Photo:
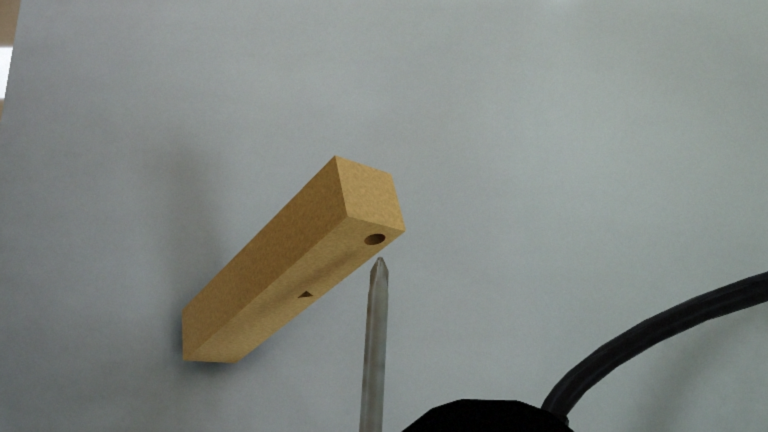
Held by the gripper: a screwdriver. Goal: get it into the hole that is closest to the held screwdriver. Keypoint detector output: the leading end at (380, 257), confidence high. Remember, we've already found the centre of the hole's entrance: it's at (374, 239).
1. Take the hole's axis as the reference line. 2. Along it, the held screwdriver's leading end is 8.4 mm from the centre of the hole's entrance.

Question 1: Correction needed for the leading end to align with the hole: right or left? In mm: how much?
left, 0.4 mm
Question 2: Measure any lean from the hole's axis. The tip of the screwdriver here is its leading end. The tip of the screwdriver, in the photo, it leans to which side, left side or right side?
right
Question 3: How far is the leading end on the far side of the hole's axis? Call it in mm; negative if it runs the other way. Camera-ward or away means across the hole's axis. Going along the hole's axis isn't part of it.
-1.9
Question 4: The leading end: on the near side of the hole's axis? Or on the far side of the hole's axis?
near side
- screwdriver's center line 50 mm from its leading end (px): (371, 414)
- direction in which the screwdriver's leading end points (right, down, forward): [0.05, -0.86, 0.50]
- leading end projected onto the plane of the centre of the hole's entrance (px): (375, 236)
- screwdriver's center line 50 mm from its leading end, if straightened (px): (415, 409)
